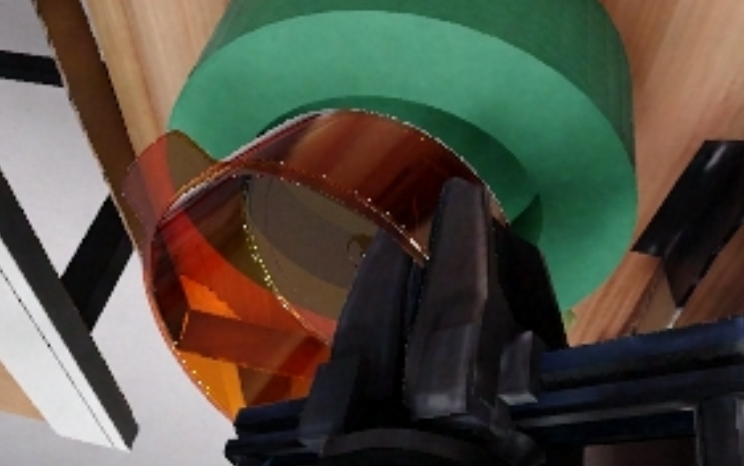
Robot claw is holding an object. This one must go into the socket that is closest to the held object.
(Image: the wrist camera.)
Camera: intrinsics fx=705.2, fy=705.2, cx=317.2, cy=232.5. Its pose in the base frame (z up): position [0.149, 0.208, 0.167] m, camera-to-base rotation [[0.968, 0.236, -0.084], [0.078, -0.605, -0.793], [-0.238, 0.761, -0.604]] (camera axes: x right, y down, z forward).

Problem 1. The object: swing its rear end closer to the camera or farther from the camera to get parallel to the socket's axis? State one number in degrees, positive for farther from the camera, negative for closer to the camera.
15

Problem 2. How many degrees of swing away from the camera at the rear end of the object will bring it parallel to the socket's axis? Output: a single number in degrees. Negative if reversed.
15

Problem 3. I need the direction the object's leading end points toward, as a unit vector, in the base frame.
[0.29, -0.24, -0.93]

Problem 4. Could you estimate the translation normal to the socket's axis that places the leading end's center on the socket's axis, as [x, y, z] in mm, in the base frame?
[1.4, -2.5, 0.0]

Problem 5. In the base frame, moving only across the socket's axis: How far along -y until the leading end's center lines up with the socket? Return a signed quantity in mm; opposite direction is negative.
2.5

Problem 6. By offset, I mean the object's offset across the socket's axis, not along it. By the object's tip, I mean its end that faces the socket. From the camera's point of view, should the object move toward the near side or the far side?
Toward the far side.

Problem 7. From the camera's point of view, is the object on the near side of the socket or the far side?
The near side.

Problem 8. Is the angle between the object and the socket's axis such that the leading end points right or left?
Right

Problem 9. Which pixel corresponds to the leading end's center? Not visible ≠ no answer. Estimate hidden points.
(370,249)

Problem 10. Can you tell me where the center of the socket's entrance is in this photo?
(384,214)

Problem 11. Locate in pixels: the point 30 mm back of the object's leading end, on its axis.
(314,317)

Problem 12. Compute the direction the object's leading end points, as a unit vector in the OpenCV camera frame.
[0.48, -0.49, 0.73]

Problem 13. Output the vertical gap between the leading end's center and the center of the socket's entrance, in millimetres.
14.6 mm

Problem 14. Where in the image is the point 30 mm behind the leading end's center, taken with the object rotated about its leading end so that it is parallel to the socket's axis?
(345,350)

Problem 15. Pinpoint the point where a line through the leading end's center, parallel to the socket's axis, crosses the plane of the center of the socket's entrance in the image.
(381,207)
